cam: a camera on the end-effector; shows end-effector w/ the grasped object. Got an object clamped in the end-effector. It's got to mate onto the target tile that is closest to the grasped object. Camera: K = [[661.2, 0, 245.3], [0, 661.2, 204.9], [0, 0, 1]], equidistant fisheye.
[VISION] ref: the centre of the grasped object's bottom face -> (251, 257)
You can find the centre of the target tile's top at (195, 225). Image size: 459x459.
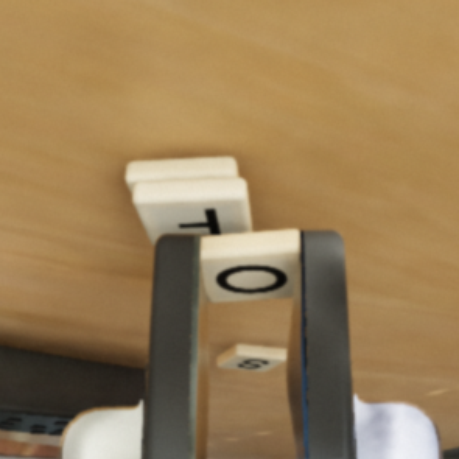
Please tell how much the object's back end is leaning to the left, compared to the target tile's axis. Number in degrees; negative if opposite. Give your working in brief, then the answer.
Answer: Leading end at (251, 257)
10 mm back along its center line: (251, 313)
If it were straight, that would be at (251, 314)
The difference has a component of 0.7 px to the left
At about 6.22 px/mm, that's 0.7 / 6.22 = 0.1 mm
Its back end leans asin(0.1 / 10) = 1° that way, so its leading end points to the right
=> 1
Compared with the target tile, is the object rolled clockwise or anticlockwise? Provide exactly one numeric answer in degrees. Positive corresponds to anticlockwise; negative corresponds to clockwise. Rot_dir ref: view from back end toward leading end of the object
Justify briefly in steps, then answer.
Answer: Across its leading end, its midline runs from (196, 261) to (307, 253)
Matched to the target tile, that would run from (195, 259) to (307, 255)
So it's rolled about 6° anticlockwise
=> 6
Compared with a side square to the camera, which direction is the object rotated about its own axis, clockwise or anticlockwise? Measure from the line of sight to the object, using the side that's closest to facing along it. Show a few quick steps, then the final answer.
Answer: Across its leading end, its midline runs from (196, 261) to (307, 253)
Square to the camera, that would run from (194, 257) to (307, 257)
So it's rolled about 9° anticlockwise
=> anticlockwise
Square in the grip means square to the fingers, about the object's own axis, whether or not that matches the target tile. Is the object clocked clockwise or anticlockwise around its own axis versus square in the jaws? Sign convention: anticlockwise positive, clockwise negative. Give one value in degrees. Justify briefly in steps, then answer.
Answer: Across its leading end, its midline runs from (196, 261) to (307, 253)
Square in the fingers, that would run from (194, 257) to (307, 257)
So it's rolled about 10° anticlockwise
=> 10
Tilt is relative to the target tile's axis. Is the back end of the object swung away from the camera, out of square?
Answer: No
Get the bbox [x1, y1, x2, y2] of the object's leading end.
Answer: [182, 225, 311, 284]
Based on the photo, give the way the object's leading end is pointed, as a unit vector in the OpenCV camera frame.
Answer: [0.00, -0.85, 0.52]
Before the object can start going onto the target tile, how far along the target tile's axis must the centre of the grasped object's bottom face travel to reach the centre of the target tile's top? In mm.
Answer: 6.1 mm
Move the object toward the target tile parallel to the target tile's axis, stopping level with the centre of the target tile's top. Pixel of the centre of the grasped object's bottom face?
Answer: (250, 224)
